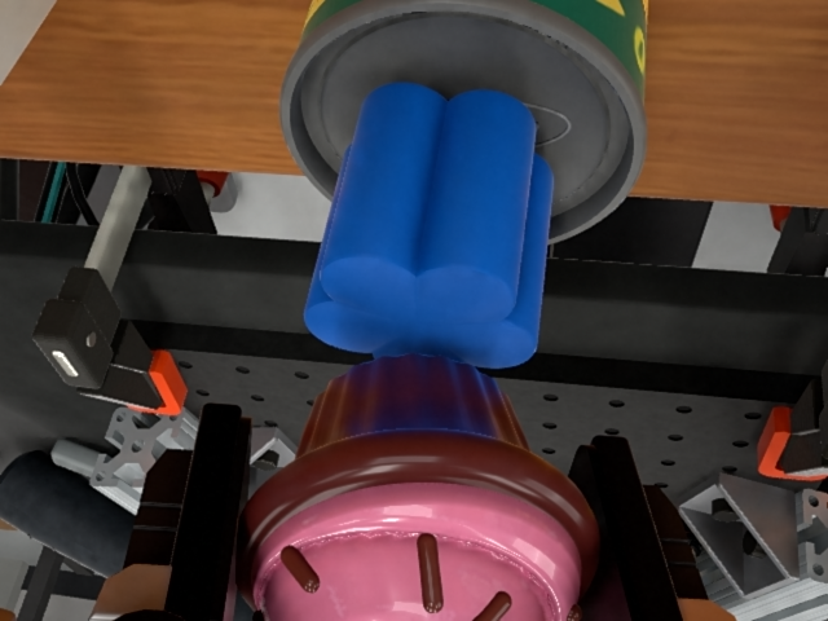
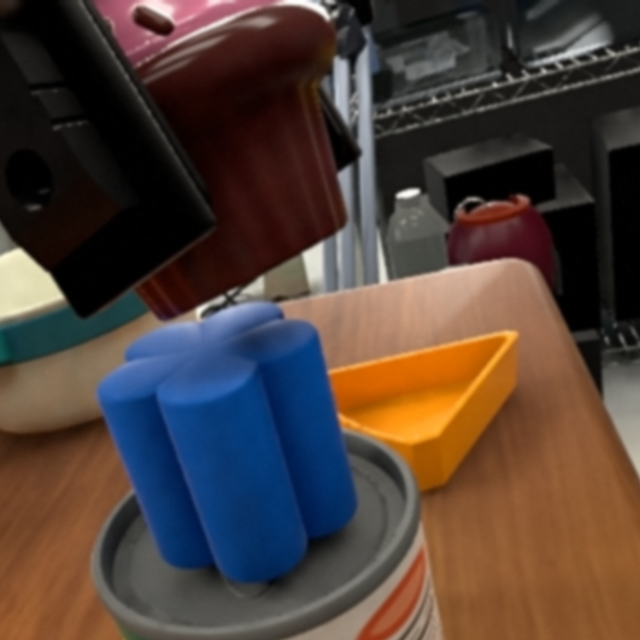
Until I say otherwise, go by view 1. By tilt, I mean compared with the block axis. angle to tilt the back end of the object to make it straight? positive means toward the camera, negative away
-17°
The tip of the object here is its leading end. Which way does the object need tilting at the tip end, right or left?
Right
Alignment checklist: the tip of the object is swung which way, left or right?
left
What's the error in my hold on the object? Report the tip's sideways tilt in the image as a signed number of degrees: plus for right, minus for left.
-9°
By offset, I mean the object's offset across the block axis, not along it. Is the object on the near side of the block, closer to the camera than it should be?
No
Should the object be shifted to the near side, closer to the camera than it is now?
Yes
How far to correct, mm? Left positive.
2 mm
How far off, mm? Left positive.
-2 mm
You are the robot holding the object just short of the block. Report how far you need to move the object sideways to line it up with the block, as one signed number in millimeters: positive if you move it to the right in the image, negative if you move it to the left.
-2 mm
